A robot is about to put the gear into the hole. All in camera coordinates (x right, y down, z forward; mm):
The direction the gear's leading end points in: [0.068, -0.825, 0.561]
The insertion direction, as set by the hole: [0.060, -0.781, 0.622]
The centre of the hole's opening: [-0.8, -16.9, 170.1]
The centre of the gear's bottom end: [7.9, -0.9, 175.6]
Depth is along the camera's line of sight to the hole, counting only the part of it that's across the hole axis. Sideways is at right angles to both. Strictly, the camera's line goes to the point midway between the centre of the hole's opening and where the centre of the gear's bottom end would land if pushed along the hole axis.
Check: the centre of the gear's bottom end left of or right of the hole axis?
Right

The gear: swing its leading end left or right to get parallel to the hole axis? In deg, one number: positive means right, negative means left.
0

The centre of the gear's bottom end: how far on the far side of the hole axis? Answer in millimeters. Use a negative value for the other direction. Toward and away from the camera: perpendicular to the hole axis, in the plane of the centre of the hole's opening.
14
